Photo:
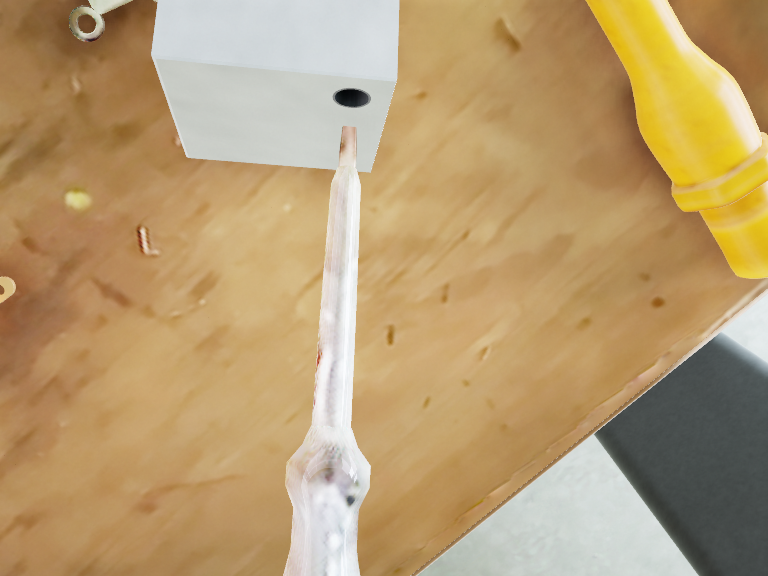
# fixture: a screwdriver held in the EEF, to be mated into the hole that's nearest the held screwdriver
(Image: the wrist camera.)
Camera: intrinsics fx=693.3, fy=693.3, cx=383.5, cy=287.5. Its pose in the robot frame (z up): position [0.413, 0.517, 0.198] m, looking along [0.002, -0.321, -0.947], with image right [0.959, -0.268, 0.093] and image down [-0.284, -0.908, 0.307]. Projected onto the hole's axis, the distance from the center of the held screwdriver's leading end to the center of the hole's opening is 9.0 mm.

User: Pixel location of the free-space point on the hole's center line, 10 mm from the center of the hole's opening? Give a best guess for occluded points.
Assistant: (349, 145)
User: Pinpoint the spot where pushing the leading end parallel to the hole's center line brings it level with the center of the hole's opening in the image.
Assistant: (351, 83)
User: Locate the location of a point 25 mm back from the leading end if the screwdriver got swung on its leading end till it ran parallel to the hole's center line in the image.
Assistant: (343, 256)
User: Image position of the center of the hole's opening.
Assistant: (351, 98)
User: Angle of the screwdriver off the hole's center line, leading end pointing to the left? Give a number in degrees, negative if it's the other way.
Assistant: -1
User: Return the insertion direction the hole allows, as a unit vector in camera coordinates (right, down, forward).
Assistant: [0.03, -0.97, 0.24]
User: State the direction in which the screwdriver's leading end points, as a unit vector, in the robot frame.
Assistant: [0.32, 0.79, -0.52]
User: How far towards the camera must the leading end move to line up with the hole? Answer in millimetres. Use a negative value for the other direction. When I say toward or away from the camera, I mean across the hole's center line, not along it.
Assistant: -5.5
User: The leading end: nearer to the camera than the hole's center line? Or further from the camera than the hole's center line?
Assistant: nearer
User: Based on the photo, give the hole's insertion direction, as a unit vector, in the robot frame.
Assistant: [0.30, 0.80, -0.52]
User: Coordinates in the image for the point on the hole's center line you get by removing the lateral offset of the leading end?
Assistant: (349, 140)
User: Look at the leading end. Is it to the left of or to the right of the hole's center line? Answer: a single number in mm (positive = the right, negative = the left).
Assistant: -0.2
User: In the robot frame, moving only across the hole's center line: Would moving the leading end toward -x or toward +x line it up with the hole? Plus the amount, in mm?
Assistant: 0.6 mm -x
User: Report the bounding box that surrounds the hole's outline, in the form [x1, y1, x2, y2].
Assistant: [334, 89, 368, 106]
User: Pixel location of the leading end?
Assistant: (349, 126)
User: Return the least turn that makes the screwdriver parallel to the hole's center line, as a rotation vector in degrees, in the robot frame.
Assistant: [0, 0, 1]
